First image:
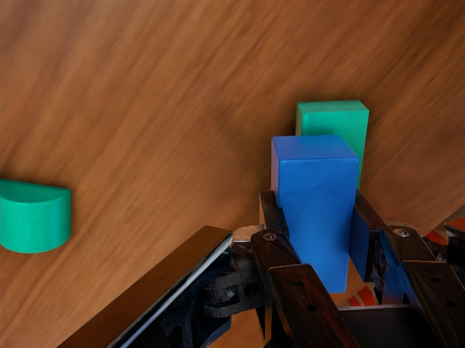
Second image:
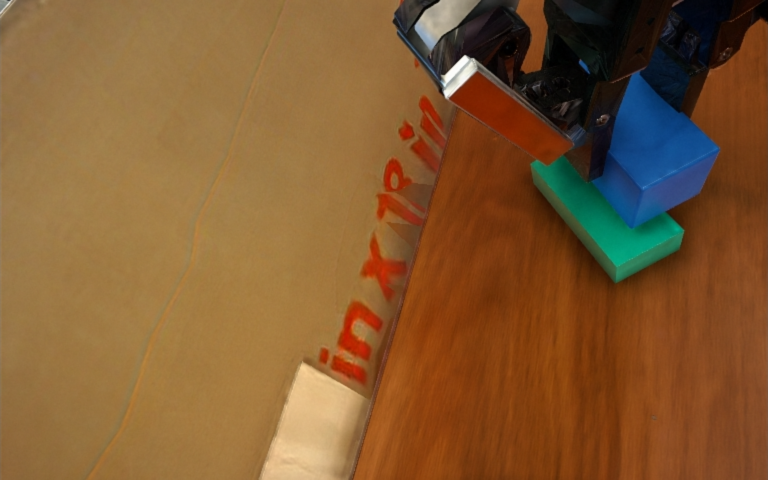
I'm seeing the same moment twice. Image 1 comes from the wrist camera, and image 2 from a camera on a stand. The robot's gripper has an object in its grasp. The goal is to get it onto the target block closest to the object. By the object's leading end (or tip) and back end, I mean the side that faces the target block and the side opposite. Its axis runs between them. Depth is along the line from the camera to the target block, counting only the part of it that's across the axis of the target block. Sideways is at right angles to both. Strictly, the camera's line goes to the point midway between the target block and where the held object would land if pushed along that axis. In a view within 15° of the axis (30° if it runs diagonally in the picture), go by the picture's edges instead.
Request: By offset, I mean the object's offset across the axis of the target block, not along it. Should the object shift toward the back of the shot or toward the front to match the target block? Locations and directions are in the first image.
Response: Toward the front
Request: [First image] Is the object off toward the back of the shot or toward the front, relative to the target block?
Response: Toward the back
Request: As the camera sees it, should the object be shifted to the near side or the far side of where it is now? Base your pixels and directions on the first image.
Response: the near side
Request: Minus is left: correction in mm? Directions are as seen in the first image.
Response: 15.2 mm
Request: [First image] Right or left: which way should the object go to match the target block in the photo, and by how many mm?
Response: Right, 15.2 mm
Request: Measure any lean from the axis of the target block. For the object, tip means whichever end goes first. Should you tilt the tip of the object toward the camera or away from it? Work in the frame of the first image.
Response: toward
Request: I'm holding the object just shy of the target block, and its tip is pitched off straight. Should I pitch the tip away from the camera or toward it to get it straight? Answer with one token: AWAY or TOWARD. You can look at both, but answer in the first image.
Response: TOWARD
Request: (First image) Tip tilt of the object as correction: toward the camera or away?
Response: As correction, the tip should be tilted 6° toward the camera.
